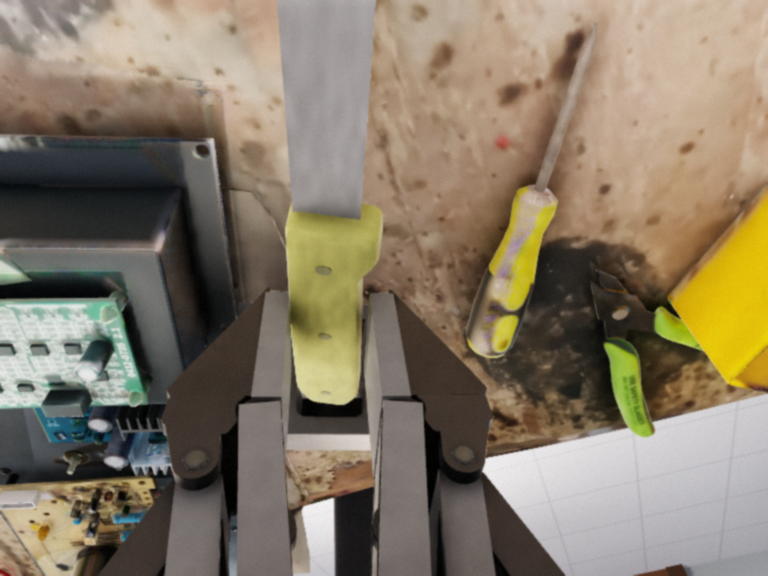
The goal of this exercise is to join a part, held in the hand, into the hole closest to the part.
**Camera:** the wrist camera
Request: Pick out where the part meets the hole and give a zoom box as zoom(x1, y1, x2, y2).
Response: zoom(270, 300, 410, 440)
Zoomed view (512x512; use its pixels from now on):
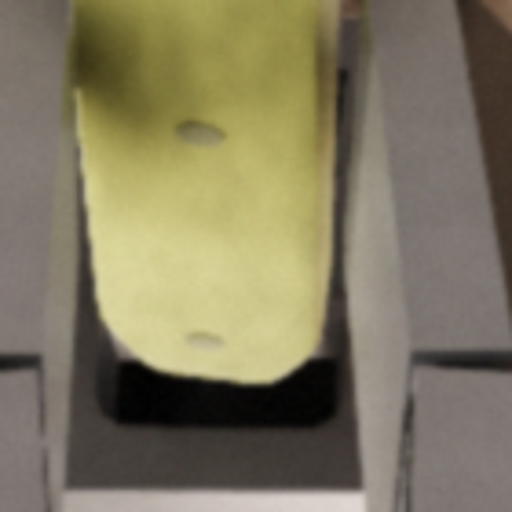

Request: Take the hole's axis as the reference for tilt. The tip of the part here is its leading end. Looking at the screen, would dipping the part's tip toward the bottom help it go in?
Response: No

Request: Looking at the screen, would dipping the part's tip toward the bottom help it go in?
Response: No

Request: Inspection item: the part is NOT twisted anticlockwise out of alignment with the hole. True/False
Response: True

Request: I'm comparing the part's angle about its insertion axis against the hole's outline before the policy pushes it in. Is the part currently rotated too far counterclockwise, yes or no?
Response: No.

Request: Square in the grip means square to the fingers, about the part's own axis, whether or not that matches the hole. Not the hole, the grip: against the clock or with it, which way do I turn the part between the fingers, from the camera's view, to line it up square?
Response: against

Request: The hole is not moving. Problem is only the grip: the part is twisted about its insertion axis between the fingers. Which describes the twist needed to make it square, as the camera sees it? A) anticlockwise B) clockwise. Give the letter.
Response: A

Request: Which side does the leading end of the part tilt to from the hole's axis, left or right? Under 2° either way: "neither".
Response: neither

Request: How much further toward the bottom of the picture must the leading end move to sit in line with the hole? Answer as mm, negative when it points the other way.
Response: -0.2
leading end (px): x=217, y=342
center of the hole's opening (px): x=221, y=362
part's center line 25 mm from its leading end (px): x=216, y=248
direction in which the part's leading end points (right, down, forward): [-0.08, 0.50, 0.86]
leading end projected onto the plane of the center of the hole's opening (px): x=219, y=364
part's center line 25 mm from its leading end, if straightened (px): x=211, y=282
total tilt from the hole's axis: 7°
